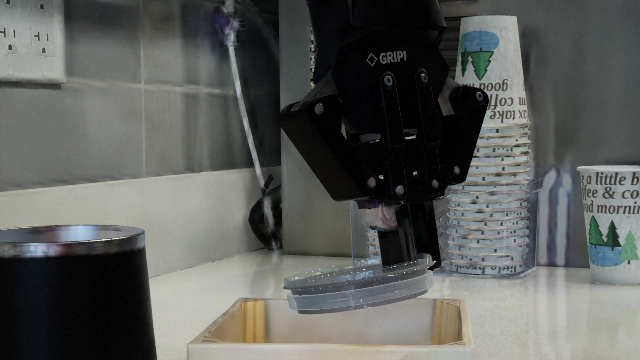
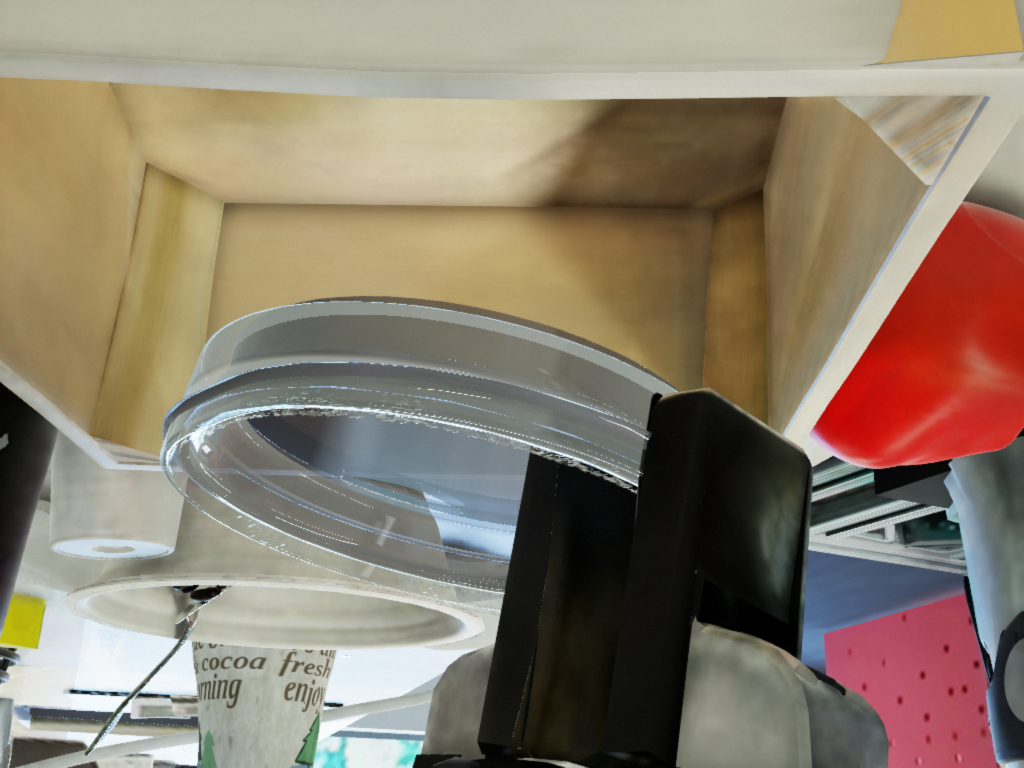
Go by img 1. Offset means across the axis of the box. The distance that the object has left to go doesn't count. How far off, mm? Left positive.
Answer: -11 mm
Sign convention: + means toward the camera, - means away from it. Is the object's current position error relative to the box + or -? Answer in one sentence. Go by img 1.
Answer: The error is +.
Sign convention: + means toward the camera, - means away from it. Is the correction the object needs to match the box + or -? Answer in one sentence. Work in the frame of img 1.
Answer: The correction is -.
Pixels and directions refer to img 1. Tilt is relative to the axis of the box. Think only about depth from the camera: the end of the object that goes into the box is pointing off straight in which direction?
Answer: Toward the camera
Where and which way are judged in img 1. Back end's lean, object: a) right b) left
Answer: b
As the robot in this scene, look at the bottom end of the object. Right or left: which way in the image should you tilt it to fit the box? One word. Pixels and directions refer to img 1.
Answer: left
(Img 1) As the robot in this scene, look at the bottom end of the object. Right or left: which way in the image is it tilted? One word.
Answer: right
